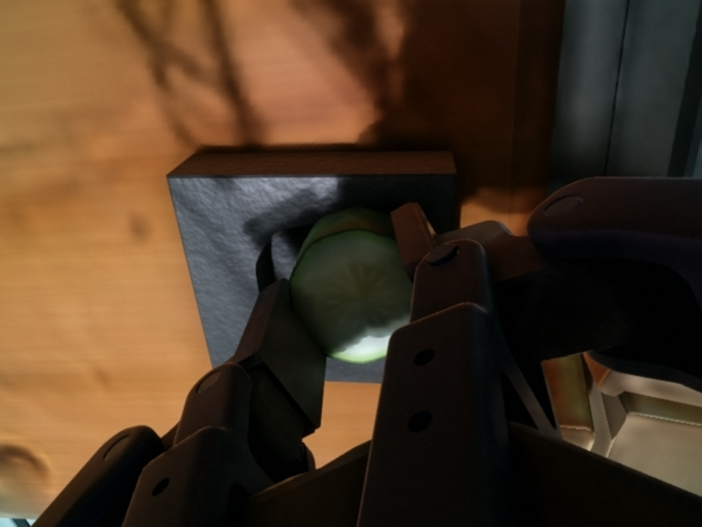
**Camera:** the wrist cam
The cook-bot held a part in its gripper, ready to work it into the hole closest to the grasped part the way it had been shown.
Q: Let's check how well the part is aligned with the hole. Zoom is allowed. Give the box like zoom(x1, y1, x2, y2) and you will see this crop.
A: zoom(150, 80, 580, 510)
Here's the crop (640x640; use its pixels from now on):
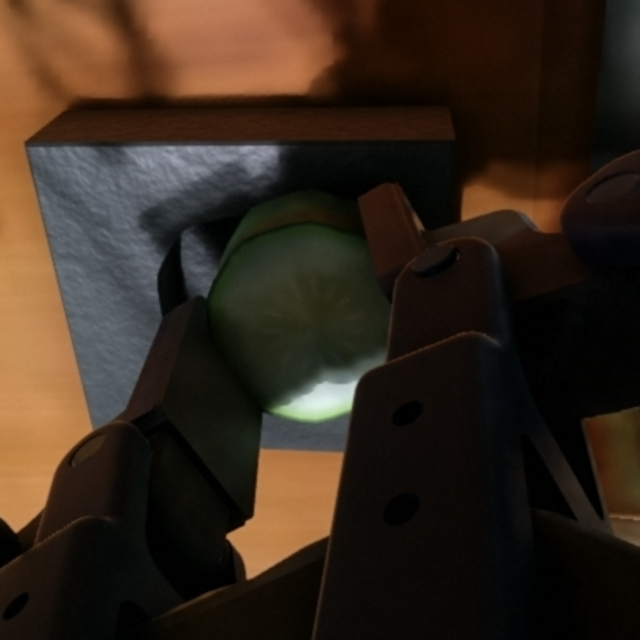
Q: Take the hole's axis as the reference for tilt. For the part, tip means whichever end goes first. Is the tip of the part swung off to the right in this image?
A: No.
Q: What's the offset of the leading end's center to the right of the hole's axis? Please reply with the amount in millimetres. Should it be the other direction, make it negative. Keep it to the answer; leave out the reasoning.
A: 10.9
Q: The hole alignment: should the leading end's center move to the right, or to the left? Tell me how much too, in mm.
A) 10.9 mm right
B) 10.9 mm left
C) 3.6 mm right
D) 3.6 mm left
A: B
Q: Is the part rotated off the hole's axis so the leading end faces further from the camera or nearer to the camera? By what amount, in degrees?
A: Further, 10.3°
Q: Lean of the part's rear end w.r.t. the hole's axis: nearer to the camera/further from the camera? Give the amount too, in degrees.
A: Nearer, 10.3°
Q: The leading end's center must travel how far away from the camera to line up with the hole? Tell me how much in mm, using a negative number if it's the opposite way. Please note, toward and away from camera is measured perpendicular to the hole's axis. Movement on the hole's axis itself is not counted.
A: 12.7
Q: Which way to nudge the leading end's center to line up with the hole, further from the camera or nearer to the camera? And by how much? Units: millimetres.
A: Further, 12.7 mm
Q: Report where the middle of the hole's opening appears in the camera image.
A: (251, 304)
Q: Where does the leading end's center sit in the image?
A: (313, 282)
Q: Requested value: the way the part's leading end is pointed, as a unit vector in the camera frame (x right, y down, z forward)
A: [0.03, -0.35, 0.94]
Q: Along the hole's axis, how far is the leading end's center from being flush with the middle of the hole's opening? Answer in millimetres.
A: 6.7 mm
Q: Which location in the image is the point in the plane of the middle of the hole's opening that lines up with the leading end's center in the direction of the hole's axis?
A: (317, 265)
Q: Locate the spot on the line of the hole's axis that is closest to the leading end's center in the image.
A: (245, 322)
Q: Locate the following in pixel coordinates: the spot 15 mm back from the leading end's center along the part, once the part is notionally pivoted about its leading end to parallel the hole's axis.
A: (305, 327)
